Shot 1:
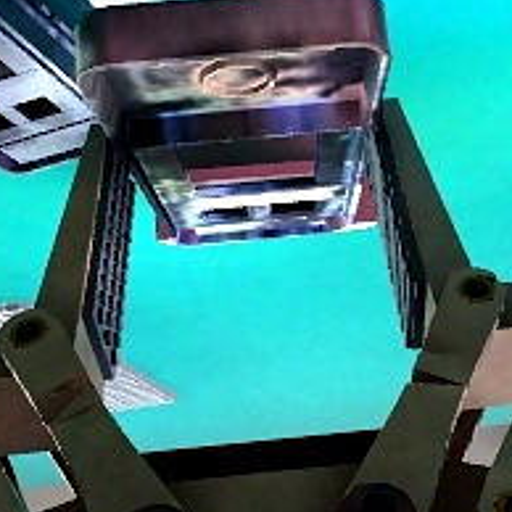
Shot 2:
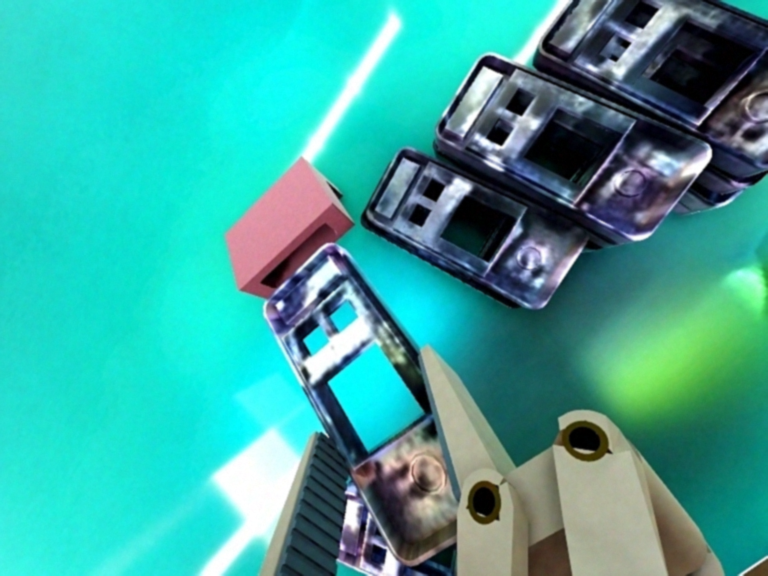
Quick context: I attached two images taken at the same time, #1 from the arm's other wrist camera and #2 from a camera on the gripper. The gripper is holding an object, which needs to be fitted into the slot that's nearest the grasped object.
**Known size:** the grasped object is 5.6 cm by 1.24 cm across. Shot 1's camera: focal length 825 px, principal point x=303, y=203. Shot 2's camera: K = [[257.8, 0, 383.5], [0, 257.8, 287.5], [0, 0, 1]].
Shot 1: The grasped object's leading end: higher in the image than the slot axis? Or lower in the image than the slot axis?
lower
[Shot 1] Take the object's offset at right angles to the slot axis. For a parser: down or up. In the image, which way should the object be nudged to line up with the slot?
up
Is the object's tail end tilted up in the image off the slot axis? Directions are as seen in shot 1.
yes
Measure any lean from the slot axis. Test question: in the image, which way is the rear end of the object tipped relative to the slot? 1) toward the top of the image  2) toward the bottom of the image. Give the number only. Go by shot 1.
1
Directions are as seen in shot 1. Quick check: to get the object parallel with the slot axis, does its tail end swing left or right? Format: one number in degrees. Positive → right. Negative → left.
3.0
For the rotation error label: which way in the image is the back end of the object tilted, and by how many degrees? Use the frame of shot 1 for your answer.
Left, 3.0°
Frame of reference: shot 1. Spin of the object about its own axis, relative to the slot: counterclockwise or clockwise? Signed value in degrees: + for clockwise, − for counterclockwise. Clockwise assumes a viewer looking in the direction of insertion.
-0.4
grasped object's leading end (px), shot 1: x=262, y=221
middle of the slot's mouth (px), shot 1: x=267, y=195
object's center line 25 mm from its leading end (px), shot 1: x=258, y=199
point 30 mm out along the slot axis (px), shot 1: x=269, y=186
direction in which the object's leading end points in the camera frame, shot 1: [-0.01, 0.28, 0.96]
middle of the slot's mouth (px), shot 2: x=298, y=257
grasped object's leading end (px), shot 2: x=301, y=275
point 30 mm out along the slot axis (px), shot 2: x=314, y=293
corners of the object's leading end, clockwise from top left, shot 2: x=262, y=303, x=327, y=241, x=339, y=247, x=278, y=304
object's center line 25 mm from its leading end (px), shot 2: x=324, y=311
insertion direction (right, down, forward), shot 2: [-0.46, -0.73, 0.51]
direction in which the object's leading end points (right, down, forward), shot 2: [-0.57, -0.75, 0.32]
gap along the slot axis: 23.2 mm
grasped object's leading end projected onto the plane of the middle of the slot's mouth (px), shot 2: x=289, y=247
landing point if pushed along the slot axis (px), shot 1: x=261, y=225
